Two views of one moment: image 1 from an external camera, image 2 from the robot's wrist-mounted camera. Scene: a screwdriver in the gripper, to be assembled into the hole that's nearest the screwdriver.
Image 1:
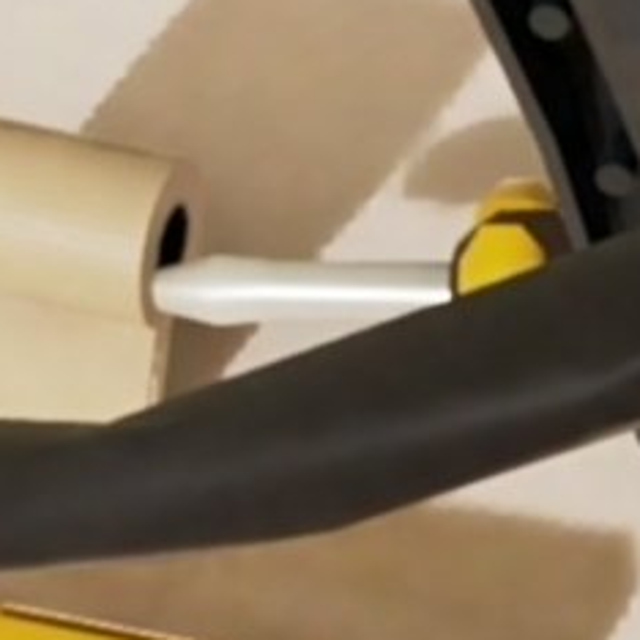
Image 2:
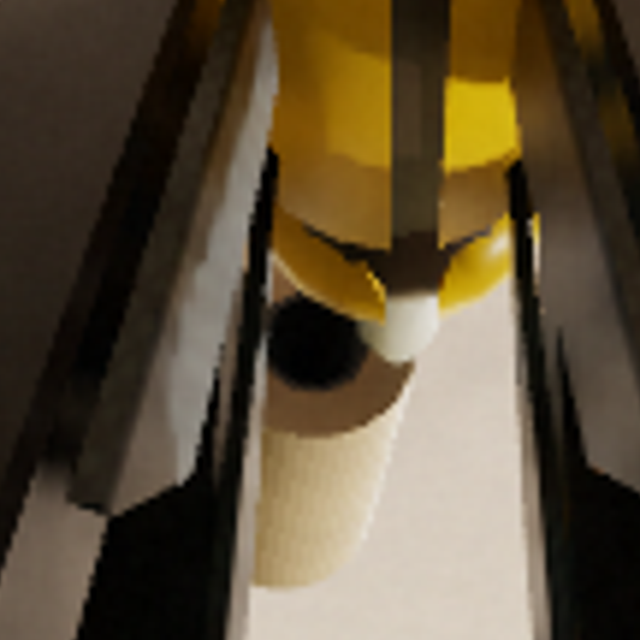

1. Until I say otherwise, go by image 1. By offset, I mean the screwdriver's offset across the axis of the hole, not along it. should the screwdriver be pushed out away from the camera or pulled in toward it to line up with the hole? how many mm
pushed out away from the camera, 4 mm
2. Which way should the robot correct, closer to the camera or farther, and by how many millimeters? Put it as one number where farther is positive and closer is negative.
+4 mm
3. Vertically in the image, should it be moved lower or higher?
Higher
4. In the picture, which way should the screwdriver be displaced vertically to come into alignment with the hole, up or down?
Up
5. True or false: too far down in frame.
True
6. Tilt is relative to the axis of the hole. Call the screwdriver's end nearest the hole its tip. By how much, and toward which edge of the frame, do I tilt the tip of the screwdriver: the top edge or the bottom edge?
12° toward the top edge
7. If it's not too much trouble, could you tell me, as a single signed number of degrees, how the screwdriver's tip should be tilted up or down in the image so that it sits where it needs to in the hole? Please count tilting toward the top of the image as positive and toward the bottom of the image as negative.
+12°
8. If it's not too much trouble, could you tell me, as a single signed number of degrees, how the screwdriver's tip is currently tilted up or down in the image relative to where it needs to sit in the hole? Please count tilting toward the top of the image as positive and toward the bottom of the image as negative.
-12°
